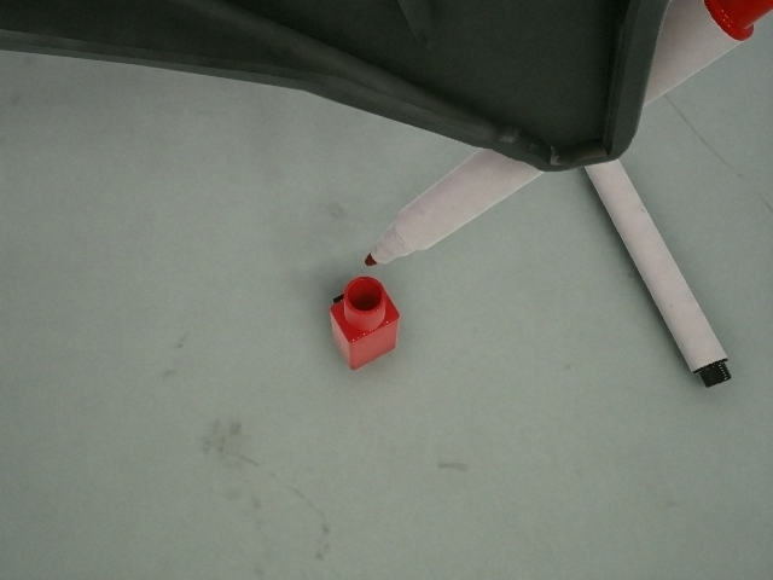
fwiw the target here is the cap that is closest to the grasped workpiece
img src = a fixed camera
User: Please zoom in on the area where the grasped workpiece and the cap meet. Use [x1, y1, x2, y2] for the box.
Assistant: [270, 170, 430, 330]
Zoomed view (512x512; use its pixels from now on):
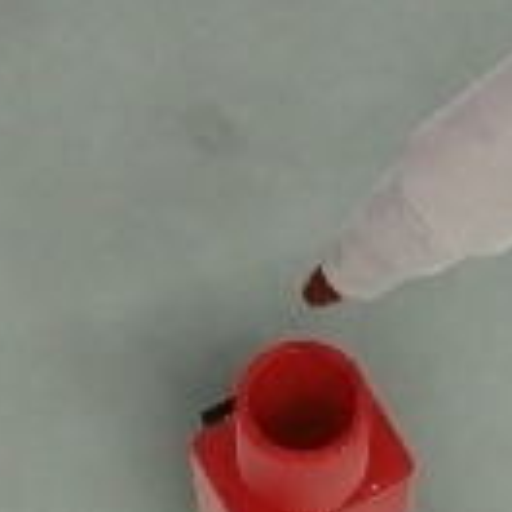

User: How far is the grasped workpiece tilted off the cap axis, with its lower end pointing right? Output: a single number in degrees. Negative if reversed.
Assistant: -30.2

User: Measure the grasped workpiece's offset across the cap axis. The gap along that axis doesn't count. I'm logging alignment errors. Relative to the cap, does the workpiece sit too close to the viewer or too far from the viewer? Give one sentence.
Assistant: It sits too far from the viewer.
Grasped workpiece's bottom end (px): (311, 296)
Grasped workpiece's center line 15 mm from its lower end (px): (433, 209)
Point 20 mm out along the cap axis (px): (302, 273)
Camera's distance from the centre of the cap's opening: 14.6 cm
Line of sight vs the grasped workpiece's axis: 38.4 deg
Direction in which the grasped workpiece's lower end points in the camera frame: [-0.53, 0.33, 0.78]
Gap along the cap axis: 4 mm
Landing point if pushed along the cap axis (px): (311, 318)
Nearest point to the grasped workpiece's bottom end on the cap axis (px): (302, 380)
